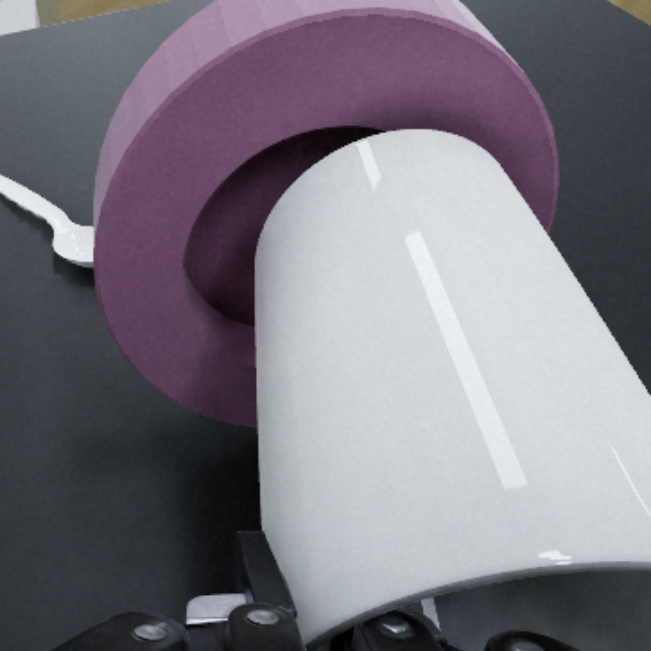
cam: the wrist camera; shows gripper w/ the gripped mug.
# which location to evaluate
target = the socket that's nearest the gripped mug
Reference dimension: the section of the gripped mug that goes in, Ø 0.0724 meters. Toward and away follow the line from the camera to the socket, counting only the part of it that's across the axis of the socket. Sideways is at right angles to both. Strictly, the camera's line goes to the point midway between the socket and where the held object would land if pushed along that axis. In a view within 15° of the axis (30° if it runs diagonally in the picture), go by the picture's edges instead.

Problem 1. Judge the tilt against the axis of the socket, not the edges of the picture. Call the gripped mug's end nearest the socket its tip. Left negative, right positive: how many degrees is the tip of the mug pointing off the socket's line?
4°
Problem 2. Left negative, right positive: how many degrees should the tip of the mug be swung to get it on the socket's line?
-4°
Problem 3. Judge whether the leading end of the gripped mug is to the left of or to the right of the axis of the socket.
Right
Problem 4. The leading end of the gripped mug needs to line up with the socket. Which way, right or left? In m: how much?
Left, 0.0168 m
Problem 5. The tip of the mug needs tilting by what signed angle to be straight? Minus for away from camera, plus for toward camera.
-4°
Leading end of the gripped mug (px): [378, 247]
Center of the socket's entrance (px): [317, 265]
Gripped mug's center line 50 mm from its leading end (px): [416, 377]
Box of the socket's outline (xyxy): [183, 126, 457, 371]
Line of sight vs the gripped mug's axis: 40 degrees
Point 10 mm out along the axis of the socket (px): [323, 285]
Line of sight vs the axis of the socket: 35 degrees
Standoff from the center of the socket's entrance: 0.0032 m
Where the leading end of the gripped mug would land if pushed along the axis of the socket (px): [376, 241]
